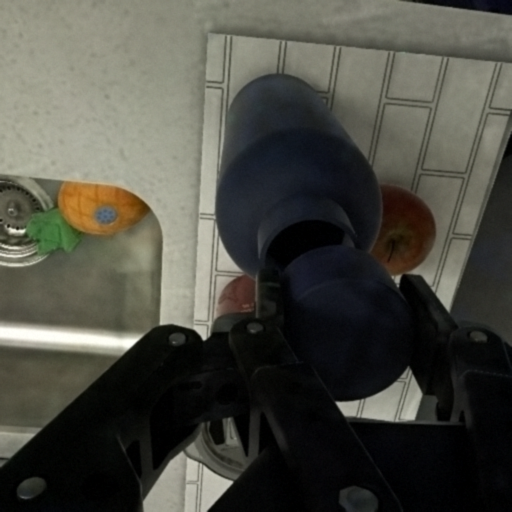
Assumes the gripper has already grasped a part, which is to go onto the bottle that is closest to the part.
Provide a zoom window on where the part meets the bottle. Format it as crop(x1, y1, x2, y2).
crop(160, 100, 430, 370)
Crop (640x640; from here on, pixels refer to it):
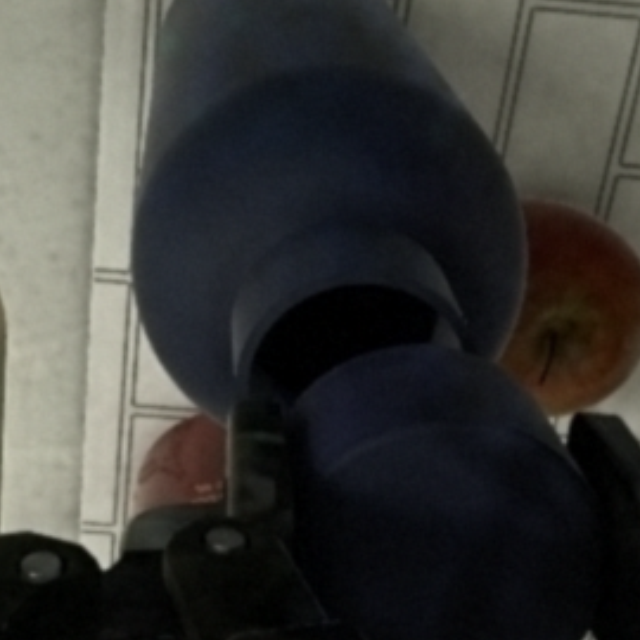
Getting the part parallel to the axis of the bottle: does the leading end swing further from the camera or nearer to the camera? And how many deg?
5.7° nearer
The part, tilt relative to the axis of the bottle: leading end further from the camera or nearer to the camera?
further
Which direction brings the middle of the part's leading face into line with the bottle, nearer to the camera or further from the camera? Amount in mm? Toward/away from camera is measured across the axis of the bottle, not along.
11 mm nearer
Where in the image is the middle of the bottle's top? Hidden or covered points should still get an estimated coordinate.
[357, 384]
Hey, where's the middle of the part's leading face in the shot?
[410, 479]
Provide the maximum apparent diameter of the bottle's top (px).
247
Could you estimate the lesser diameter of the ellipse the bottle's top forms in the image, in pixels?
215
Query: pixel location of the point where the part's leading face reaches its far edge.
[442, 601]
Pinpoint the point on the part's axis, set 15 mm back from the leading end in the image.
[426, 529]
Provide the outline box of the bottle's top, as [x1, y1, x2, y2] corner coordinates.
[236, 271, 479, 488]
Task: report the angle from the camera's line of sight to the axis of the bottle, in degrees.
28.4
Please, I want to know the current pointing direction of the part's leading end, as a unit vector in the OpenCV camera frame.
[0.00, -0.36, 0.93]
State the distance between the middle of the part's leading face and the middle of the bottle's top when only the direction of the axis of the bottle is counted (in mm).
11
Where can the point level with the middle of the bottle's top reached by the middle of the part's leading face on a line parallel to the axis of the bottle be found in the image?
[399, 441]
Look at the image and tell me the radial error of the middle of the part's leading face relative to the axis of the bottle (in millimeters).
12
